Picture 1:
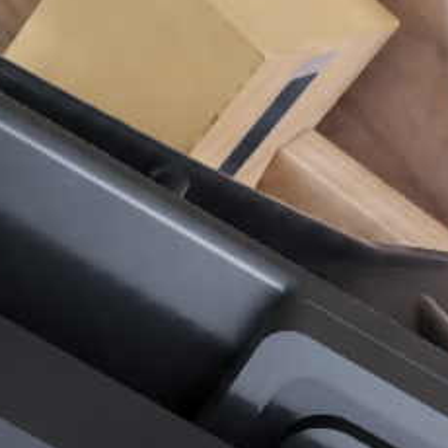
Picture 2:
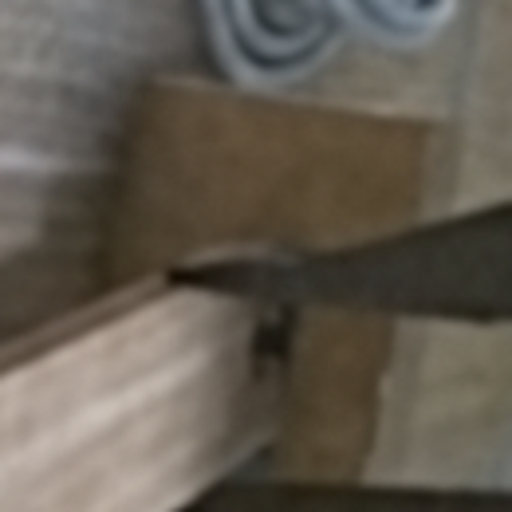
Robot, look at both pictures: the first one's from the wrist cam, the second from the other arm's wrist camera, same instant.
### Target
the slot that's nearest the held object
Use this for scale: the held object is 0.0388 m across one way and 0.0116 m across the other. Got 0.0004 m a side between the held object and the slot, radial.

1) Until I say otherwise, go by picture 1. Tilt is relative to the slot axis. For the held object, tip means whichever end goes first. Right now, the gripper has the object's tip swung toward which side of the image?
Left
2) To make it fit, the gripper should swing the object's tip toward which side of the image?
Right
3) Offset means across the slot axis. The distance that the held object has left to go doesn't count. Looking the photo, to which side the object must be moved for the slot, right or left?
Right
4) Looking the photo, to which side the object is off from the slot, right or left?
Left
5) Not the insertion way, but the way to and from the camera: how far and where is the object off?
2.1 mm too far from the camera
